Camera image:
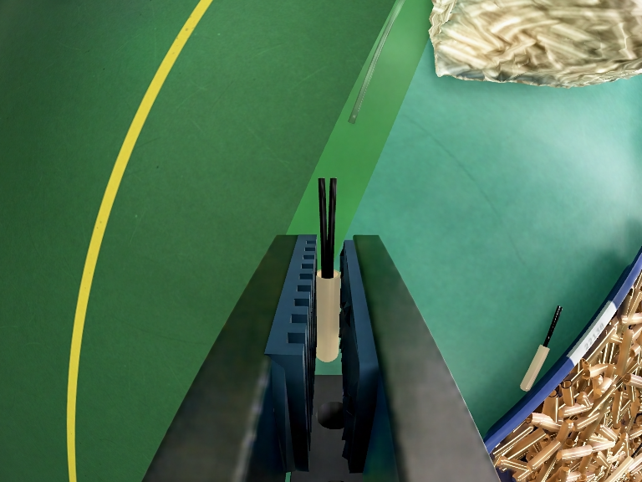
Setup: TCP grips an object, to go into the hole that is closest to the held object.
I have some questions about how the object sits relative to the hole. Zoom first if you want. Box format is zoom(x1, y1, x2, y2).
zoom(150, 202, 430, 482)
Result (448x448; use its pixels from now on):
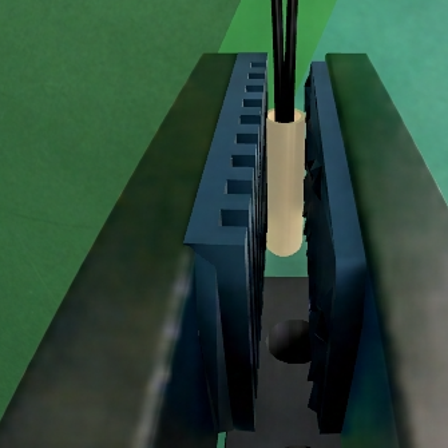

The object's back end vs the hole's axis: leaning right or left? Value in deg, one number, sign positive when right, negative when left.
0

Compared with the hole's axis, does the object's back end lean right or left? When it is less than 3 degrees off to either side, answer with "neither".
neither

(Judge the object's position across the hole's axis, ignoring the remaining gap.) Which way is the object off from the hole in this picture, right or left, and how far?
Left, 2.6 mm

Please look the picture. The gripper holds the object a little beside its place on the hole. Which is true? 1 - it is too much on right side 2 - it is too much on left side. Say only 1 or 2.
2

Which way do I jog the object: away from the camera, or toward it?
away

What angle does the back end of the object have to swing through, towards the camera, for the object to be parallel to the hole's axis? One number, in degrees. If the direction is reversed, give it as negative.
0

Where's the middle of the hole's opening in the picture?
(296, 341)

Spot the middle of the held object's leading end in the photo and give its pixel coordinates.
(283, 248)

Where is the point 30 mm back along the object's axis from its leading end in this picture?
(284, 66)

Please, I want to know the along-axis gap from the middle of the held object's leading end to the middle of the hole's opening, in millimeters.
25.8 mm

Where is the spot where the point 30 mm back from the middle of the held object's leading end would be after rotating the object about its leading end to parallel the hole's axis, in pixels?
(286, 66)

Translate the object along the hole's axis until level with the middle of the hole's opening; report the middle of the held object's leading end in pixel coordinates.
(281, 353)
